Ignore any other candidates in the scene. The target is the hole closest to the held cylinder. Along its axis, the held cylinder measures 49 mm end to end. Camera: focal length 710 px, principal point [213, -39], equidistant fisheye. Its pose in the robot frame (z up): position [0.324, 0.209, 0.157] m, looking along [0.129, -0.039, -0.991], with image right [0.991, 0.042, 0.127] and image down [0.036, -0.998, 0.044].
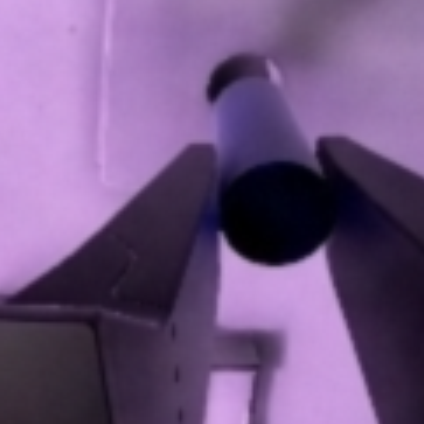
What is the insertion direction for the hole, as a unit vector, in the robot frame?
[0.00, 0.00, -1.00]
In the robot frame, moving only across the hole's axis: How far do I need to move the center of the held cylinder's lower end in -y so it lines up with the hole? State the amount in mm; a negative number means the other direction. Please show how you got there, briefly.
Move right ≈ 1.4 mm, along [1.00, 0.04, 0.00]
Move down in the image ≈ -1.1 mm, along [0.04, -1.00, 0.00]
y: 1.4 × 0.04 + -1.1 × -1.0 = 1.2 mm
Answer: -1.2
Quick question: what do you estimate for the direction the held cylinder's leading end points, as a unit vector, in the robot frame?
[0.11, 0.02, -0.99]
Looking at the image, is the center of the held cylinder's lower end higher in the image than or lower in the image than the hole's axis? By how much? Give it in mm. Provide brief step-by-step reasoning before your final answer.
Leading end at [252, 115], hole at [245, 90]
Gap along the axis ≈ 16.8 mm
Pushed straight in, it lands at [239, 95]
Its miss has a component of 4.9 px down in the image
Scale that way ≈ 4.37 px/mm
Offset = 4.9 / 4.37 = 1.1 mm
Answer: Lower, 1.1 mm
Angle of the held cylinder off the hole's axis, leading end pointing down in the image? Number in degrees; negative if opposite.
-1
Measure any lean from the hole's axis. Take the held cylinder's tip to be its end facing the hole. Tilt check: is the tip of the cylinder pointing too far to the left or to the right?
right
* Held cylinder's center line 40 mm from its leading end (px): [271, 189]
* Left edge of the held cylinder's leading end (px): [212, 115]
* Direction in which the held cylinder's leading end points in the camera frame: [-0.01, -0.06, 1.00]
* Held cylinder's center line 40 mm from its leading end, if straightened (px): [302, 183]
